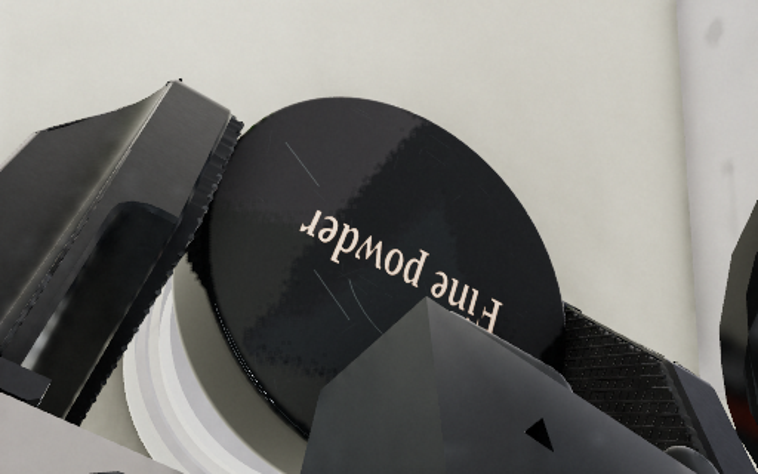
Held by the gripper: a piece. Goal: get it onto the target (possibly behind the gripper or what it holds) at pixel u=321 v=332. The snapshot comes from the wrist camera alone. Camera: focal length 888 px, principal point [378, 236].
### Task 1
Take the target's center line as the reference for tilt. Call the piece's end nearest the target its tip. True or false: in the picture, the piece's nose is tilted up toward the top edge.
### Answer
False

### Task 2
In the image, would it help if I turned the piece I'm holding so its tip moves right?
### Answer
Yes
